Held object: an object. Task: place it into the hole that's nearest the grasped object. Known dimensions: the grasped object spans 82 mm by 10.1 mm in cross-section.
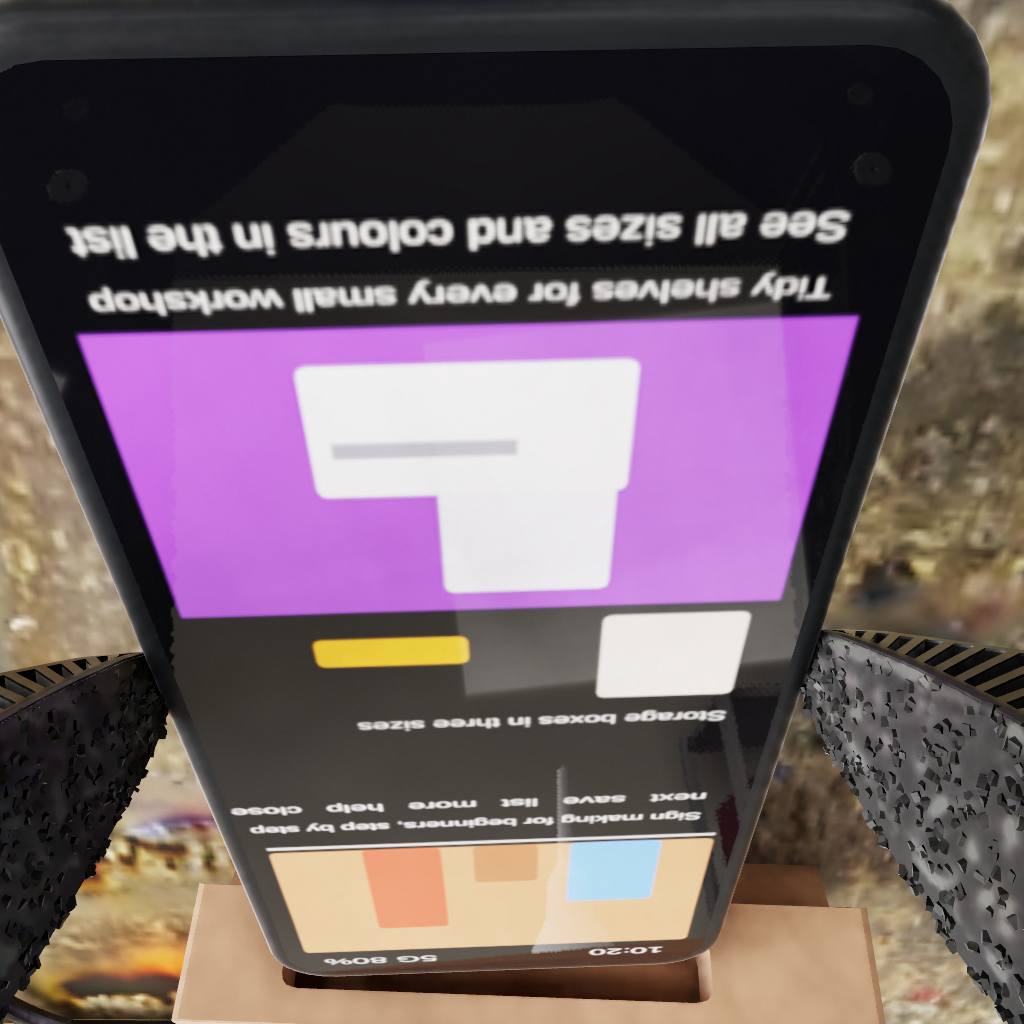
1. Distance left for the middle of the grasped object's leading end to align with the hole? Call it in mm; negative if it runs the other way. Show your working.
Leading end at (496, 947), hole at (497, 962)
Gap along the axis ≈ 5.8 mm
Pushed straight in, it lands at (496, 954)
Its miss has a component of 1.1 px left
Scale that way ≈ 5.1 px/mm
Offset = 1.1 / 5.1 = 0.2 mm
=> -0.2
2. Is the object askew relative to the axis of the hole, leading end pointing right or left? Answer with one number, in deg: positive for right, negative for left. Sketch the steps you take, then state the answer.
Leading end at (496, 947)
50 mm back along its center line: (491, 816)
If it were straight, that would be at (498, 875)
The difference has a component of 7.1 px left
At about 6.5 px/mm, that's 7.1 / 6.5 = 1.1 mm
Its rear end leans asin(1.1 / 50) = 1° that way, so its leading end points right
=> 1
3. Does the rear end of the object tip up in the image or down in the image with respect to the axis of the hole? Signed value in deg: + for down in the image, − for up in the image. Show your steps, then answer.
Leading end at (496, 947)
50 mm back along its center line: (491, 816)
If it were straight, that would be at (498, 875)
The difference has a component of 60.1 px up in the image
At about 6.56 px/mm, that's 60.1 / 6.56 = 9.2 mm
Its rear end leans asin(9.2 / 50) = 11° that way, so its leading end points down in the image
=> -11
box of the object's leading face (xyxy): [309, 917, 681, 979]
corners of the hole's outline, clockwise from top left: (289, 923), (709, 939), (713, 1003), (279, 987)
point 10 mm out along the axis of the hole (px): (498, 951)
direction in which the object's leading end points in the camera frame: [0.01, 0.72, 0.70]
